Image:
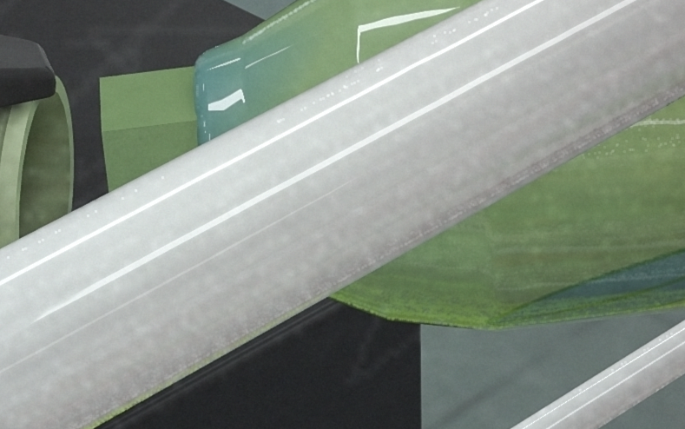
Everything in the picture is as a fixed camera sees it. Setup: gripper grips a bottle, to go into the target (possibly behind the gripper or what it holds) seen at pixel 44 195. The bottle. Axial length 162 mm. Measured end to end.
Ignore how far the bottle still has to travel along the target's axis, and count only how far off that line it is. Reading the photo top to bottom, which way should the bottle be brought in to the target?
Toward the bottom

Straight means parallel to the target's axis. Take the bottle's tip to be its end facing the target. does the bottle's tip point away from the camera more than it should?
no

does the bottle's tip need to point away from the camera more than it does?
yes

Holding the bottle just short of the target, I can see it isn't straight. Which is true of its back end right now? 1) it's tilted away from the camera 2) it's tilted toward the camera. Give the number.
1

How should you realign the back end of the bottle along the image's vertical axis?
Tilt it down

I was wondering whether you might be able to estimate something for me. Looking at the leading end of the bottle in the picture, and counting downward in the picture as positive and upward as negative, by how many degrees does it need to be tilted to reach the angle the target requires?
-11°

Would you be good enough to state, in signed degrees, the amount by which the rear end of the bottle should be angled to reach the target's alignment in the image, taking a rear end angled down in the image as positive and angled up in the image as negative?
+11°

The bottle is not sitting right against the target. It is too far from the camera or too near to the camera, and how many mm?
Too near to the camera, by 1.7 mm.
